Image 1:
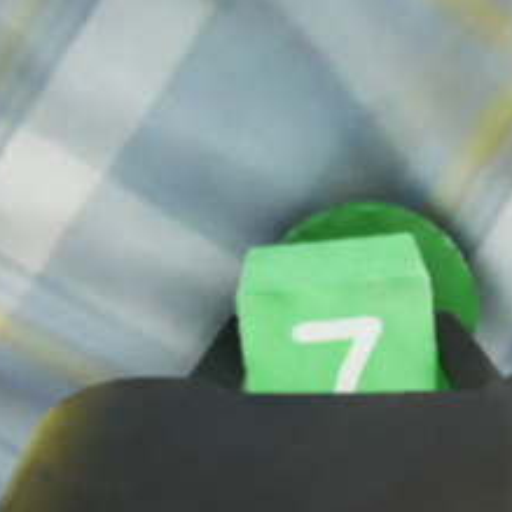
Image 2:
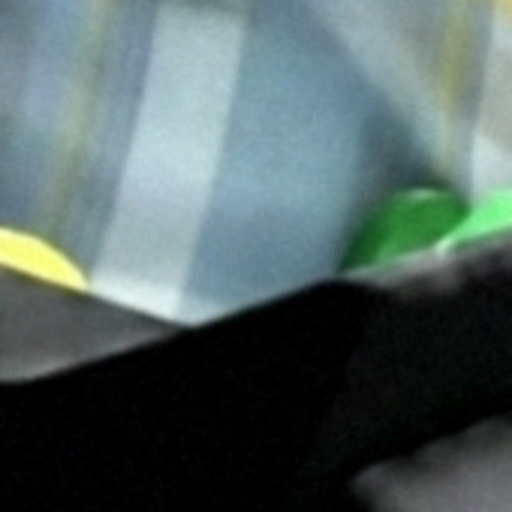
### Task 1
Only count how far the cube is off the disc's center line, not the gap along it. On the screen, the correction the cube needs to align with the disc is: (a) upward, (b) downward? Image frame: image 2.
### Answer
(b) downward
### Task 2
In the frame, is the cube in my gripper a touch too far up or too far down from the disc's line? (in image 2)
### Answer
up
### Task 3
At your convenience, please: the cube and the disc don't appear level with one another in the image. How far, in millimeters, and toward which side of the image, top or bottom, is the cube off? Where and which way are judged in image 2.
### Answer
Toward the top, 2.0 mm
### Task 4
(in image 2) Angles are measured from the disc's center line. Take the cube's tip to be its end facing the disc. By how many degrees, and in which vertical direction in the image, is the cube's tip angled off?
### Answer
4° down
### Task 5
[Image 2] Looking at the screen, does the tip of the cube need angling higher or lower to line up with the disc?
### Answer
Higher
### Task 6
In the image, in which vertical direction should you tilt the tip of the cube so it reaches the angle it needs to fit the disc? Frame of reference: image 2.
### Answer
Up
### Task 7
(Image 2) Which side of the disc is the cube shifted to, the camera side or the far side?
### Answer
The camera side, 7.8 mm.
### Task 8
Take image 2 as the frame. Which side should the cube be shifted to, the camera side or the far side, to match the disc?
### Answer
The far side, 7.8 mm.
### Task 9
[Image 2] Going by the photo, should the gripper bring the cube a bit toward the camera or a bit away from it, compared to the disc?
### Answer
A bit away from the camera, 7.8 mm.
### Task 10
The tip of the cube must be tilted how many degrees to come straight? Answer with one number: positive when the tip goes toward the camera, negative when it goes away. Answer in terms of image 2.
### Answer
+2°
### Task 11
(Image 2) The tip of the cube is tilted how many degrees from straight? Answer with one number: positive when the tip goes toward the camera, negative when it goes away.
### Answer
-2°
